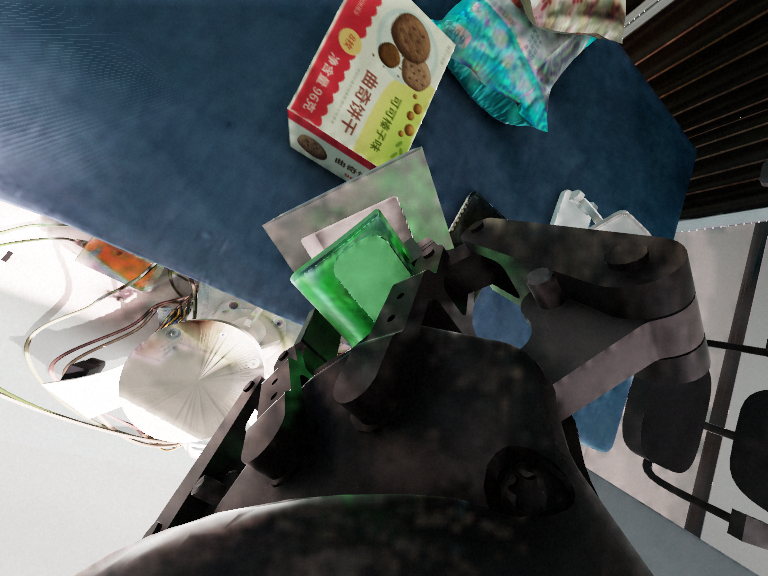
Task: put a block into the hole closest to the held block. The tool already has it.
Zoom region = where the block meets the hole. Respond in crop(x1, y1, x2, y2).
crop(250, 150, 530, 430)
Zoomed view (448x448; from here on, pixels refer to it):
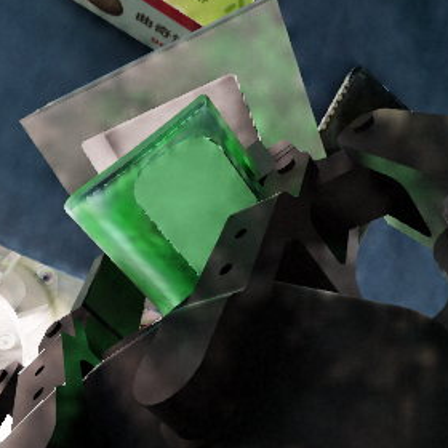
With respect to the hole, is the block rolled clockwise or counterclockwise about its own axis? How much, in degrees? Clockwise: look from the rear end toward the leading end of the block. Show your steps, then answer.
Across its leading end, its midline runs from (132, 255) to (258, 167)
Matched to the hole, that would run from (123, 243) to (266, 182)
So it's rolled about 12° counterclockwise
Answer: 12 degrees counterclockwise
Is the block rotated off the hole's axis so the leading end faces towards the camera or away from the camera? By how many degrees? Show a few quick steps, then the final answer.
Leading end at (192, 213)
30 mm back along its center line: (188, 245)
If it were straight, that would be at (190, 255)
The difference has a component of 9.2 px towards the camera
At about 2.64 px/mm, that's 9.2 / 2.64 = 3.5 mm
Its rear end leans asin(3.5 / 30) = 7° that way, so its leading end points away from the camera
Answer: 7 degrees away
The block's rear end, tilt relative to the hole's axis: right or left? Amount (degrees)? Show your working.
Leading end at (192, 213)
30 mm back along its center line: (188, 245)
If it were straight, that would be at (190, 255)
The difference has a component of 2.5 px left
At about 3.11 px/mm, that's 2.5 / 3.11 = 0.8 mm
Its rear end leans asin(0.8 / 30) = 2° that way, so its leading end points right
Answer: 2 degrees left
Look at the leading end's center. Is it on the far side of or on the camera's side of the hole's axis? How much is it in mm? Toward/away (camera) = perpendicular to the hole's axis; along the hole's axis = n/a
5.5 mm to the far side
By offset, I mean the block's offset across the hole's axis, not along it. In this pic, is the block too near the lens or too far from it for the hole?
Too far
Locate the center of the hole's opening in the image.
(194, 188)
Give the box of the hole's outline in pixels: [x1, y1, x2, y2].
[79, 71, 295, 278]
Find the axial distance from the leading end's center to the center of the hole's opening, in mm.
12.5
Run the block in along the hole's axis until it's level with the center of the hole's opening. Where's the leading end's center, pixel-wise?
(193, 200)
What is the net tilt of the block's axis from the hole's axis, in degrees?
7
